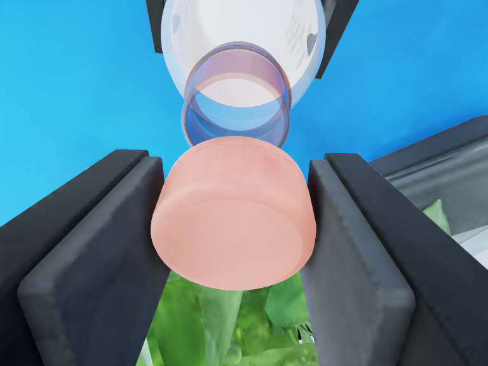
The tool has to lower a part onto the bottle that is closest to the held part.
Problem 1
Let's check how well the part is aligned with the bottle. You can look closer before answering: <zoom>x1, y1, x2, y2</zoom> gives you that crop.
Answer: <zoom>110, 0, 370, 260</zoom>
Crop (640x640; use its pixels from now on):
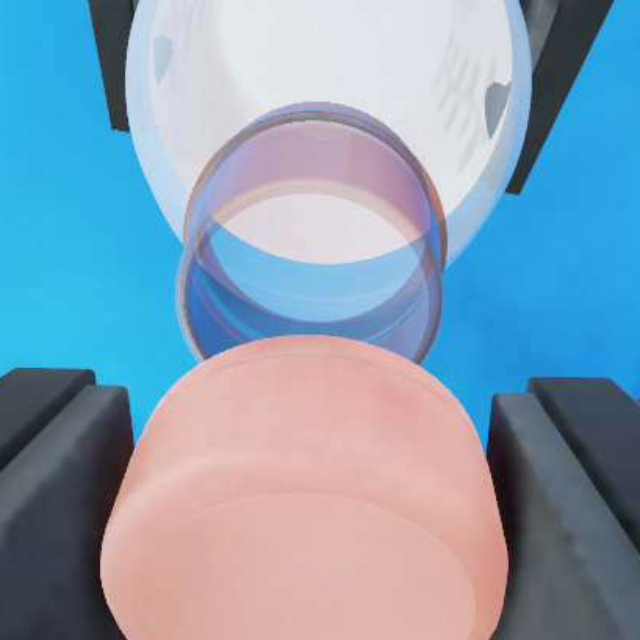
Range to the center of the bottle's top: 7.1 cm
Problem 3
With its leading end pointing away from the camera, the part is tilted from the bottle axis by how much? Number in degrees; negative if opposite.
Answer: -1.3
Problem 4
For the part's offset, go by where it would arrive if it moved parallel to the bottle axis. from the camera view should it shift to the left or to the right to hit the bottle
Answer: to the left
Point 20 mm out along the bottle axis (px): [295, 442]
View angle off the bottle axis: 27.9°
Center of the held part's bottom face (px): [312, 478]
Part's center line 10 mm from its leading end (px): [306, 565]
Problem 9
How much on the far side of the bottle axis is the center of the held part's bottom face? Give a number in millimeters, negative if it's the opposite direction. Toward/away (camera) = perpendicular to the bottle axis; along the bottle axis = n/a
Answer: +9.0
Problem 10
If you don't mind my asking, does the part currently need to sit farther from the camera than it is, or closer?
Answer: closer
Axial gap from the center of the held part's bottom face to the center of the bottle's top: 13.4 mm
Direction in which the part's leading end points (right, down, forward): [0.02, -0.64, 0.77]
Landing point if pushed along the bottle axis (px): [318, 392]
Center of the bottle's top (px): [309, 312]
